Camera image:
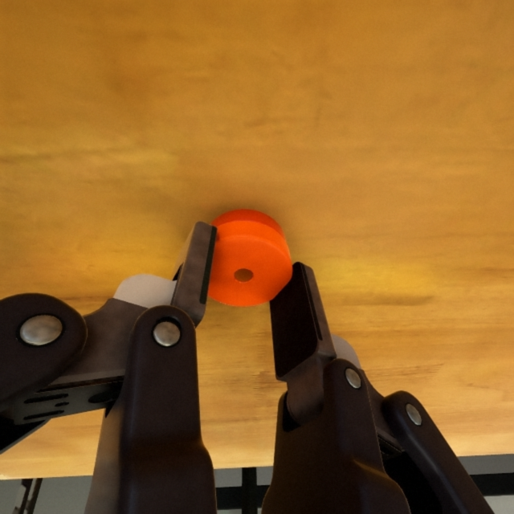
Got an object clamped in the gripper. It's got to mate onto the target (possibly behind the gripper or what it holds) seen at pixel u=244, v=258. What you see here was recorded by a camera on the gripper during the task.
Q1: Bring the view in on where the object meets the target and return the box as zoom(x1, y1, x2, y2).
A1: zoom(150, 190, 310, 350)
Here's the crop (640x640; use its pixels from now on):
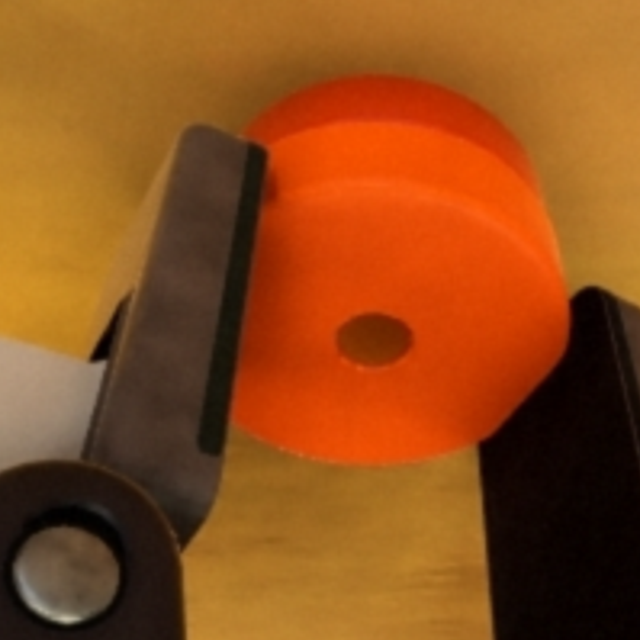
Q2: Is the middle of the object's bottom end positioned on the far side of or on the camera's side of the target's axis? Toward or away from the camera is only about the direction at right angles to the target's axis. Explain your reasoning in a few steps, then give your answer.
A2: Leading end at (373, 274), target at (378, 272)
Gap along the axis ≈ 4.3 mm
Pushed straight on, it lands at (374, 248)
Its miss has a component of 24.3 px towards the camera
Scale that way ≈ 7.7 px/mm
Offset = 24.3 / 7.7 = 3.2 mm
Final answer: Camera's side
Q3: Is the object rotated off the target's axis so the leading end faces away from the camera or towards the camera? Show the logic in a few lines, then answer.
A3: If it were straight, the object would be seen about 38° from end-on
It's seen about 41° from end-on
Its rear end leans 41 - 38 = 3° away from the camera, so its leading end points towards the camera
Final answer: Towards
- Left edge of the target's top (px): (199, 270)
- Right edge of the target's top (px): (553, 274)
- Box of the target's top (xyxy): [201, 117, 551, 398]
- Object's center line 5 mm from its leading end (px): (373, 308)
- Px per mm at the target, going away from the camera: 7.6
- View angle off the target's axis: 38°
